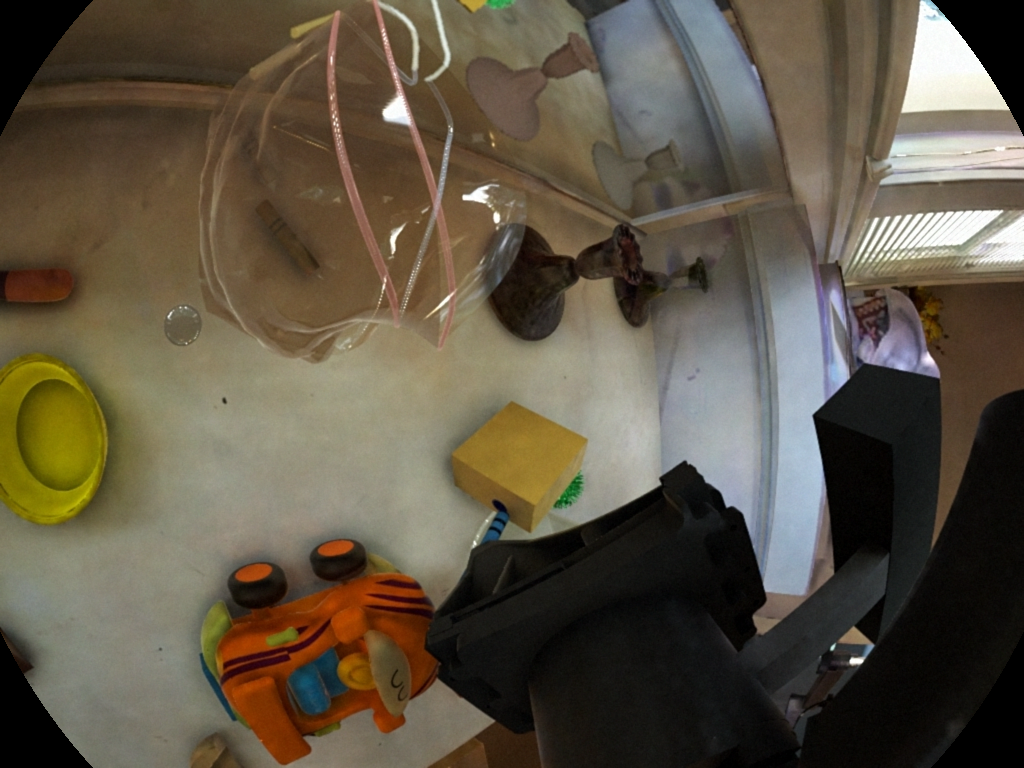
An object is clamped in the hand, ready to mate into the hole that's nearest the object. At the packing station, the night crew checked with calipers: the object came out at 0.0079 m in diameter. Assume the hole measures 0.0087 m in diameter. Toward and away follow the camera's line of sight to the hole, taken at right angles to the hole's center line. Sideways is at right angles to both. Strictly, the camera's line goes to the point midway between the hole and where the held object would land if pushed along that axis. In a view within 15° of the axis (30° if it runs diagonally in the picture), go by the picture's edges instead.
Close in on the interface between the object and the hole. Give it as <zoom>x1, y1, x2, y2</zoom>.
<zoom>440, 480, 540, 580</zoom>
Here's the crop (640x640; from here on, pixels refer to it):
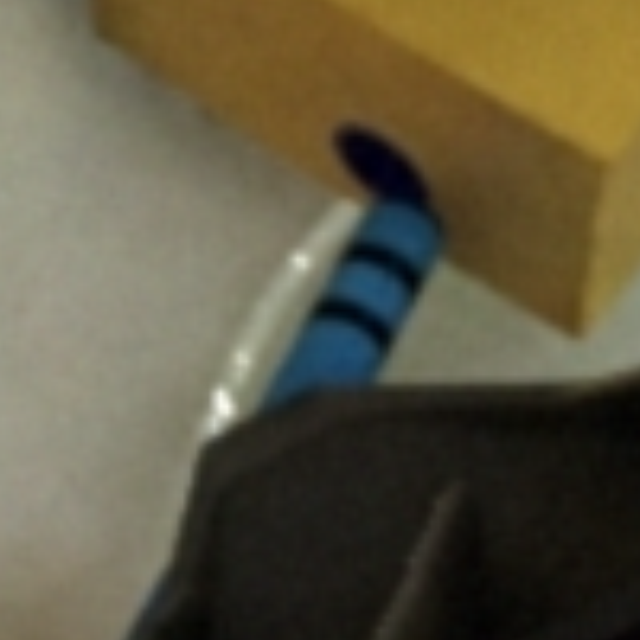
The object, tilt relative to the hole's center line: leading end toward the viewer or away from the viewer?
away
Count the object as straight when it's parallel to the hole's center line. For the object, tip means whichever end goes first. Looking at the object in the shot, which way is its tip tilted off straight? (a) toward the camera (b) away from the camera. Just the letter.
b
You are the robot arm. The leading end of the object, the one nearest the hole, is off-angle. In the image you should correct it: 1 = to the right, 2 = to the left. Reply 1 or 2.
1
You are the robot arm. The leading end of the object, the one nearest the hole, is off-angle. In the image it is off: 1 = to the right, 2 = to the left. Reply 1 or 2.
2
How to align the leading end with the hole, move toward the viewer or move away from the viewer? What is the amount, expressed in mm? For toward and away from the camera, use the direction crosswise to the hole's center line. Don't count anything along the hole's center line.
1.3 mm toward
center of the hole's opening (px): (381, 168)
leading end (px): (408, 220)
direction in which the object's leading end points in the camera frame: [0.34, -0.44, 0.83]
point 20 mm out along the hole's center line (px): (242, 318)
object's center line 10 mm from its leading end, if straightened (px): (341, 295)
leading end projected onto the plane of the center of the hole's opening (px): (418, 210)
